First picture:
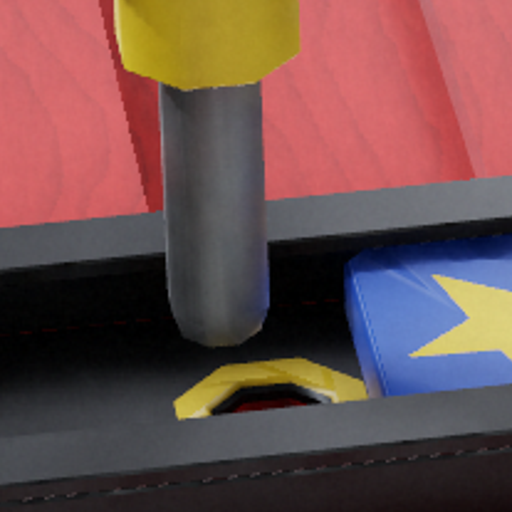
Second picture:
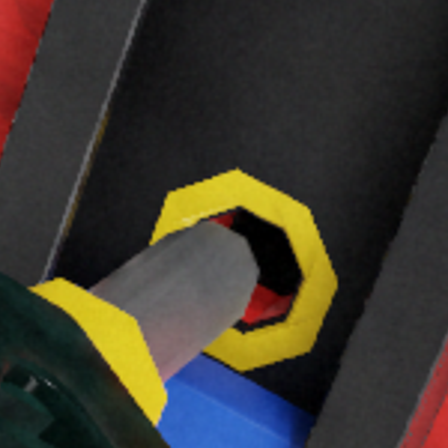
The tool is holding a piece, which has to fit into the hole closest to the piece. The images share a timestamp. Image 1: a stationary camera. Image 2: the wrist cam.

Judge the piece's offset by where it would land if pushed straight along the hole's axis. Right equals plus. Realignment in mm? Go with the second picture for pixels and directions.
-2.3 mm
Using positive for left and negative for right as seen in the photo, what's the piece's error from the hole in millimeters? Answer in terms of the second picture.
-2.3 mm
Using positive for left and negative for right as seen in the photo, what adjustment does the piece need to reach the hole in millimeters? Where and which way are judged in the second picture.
+2.3 mm
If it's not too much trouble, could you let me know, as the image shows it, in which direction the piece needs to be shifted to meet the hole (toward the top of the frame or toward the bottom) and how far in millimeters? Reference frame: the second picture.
Toward the bottom of the frame, 4.1 mm
